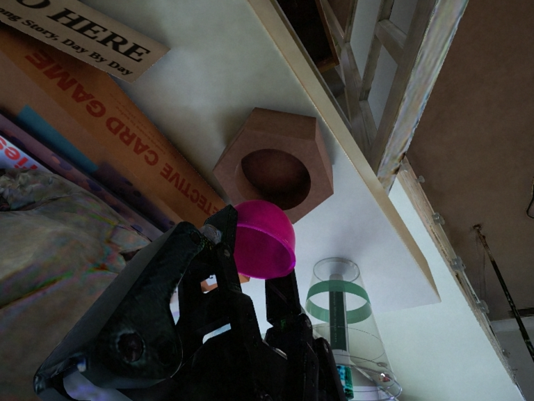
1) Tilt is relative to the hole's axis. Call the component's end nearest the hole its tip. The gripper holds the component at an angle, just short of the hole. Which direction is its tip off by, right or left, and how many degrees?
Right, 4 degrees
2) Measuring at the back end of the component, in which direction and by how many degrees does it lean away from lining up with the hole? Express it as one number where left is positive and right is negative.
+4°
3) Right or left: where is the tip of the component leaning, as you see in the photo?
right
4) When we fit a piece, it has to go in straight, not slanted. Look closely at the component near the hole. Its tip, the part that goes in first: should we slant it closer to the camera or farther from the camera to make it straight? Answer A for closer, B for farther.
B
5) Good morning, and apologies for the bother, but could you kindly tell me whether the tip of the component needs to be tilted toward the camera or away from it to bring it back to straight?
Away
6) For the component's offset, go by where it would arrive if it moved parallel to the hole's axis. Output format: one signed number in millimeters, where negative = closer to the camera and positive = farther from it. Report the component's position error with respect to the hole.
21.2
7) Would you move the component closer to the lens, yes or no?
Yes
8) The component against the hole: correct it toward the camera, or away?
toward the camera
